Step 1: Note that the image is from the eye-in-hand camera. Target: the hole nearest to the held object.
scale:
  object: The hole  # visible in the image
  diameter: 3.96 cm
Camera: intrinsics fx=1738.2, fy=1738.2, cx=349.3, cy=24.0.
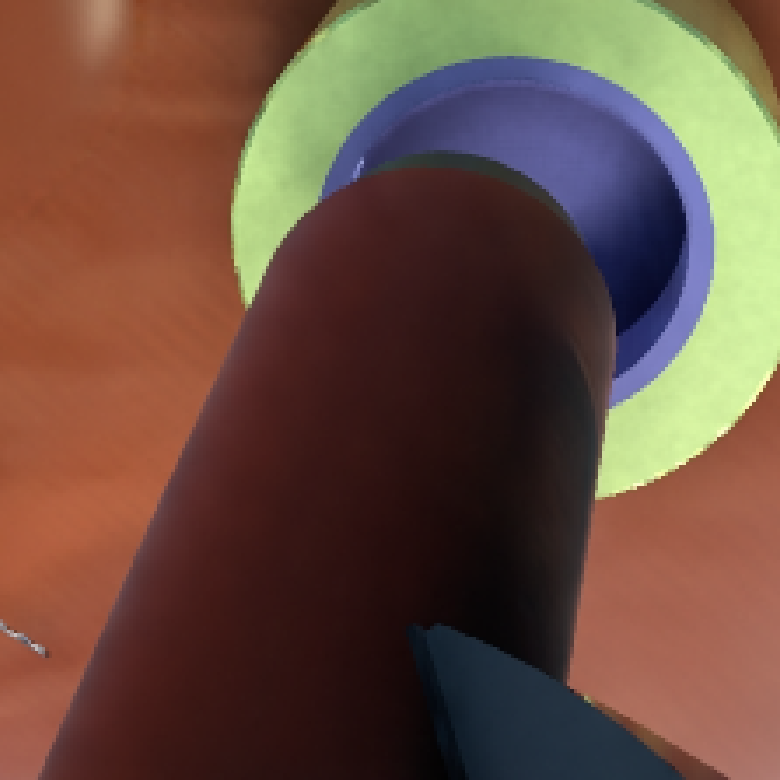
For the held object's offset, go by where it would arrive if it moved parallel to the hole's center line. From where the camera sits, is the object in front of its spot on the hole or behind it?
behind

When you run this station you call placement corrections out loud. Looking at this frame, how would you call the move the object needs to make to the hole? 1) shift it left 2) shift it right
2

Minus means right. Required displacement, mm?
-5.5 mm

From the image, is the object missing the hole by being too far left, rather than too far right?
Yes
